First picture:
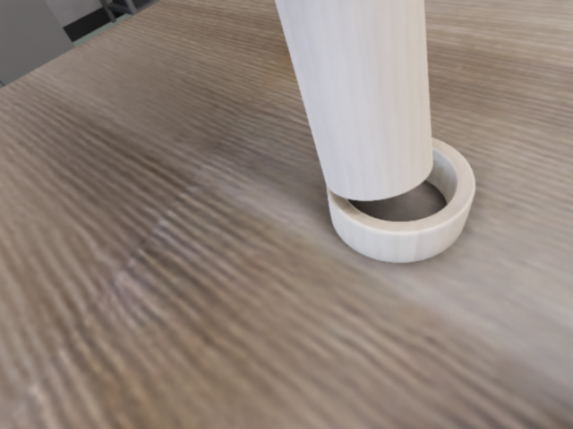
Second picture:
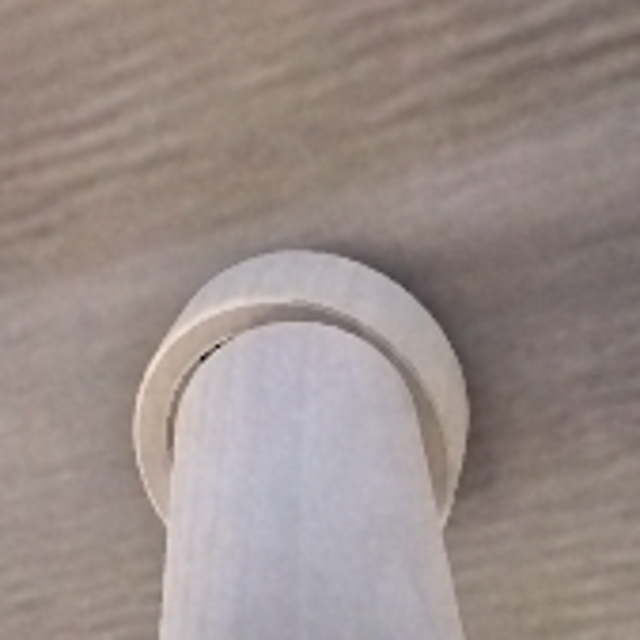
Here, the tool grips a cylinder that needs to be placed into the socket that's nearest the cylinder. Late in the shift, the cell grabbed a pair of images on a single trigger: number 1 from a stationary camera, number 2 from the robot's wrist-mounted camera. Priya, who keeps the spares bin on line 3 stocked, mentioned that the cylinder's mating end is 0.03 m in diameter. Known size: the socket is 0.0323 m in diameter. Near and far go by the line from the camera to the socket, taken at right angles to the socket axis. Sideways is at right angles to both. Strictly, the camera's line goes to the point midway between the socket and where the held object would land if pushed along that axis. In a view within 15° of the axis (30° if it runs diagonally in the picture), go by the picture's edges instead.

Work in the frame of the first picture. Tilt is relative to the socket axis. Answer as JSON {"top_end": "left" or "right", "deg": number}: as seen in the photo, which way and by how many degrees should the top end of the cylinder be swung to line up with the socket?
{"top_end": "right", "deg": 8.5}
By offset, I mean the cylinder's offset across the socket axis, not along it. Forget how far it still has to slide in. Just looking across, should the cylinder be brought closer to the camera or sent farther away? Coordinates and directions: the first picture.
farther away
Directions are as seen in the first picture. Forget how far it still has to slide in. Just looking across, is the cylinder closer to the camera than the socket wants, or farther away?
closer
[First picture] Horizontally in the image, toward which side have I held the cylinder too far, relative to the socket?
The left.
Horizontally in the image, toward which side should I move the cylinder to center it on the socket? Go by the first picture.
The right.
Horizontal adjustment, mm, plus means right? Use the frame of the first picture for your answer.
5.9 mm
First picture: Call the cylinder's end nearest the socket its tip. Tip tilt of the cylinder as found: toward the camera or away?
As found, the tip is tilted 11.5° toward the camera.
